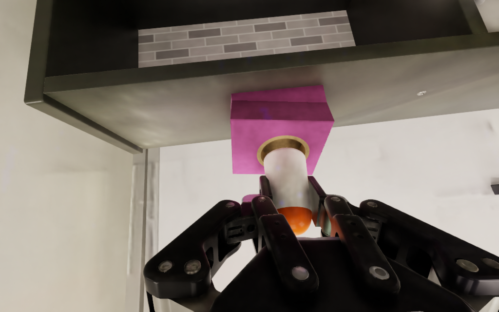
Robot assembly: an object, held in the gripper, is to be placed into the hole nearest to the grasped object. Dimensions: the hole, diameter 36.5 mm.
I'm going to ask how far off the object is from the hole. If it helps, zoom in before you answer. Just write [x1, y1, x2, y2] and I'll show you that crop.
[220, 110, 360, 250]
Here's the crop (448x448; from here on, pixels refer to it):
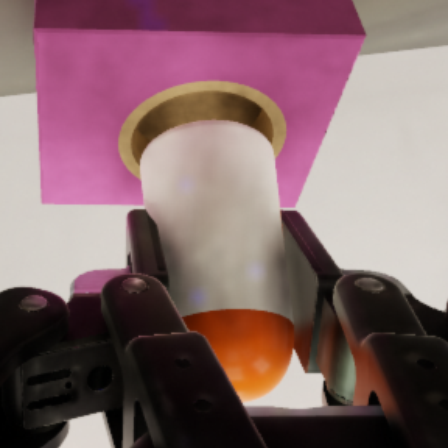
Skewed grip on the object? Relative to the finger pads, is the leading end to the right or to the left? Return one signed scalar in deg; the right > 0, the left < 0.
0
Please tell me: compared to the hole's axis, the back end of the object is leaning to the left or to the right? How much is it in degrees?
left, 2°
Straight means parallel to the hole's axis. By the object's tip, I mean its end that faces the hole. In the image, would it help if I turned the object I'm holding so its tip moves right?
No
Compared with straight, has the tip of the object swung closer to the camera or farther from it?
closer
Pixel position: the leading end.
(205, 153)
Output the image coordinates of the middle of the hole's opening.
(201, 142)
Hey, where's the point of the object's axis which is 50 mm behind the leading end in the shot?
(227, 348)
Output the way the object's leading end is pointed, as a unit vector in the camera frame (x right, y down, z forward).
[-0.01, -0.83, 0.55]
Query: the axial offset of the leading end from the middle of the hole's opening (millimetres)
3.8 mm
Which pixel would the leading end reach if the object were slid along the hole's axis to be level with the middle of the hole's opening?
(203, 142)
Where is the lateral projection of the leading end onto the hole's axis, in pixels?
(203, 153)
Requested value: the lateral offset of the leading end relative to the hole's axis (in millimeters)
0.5 mm
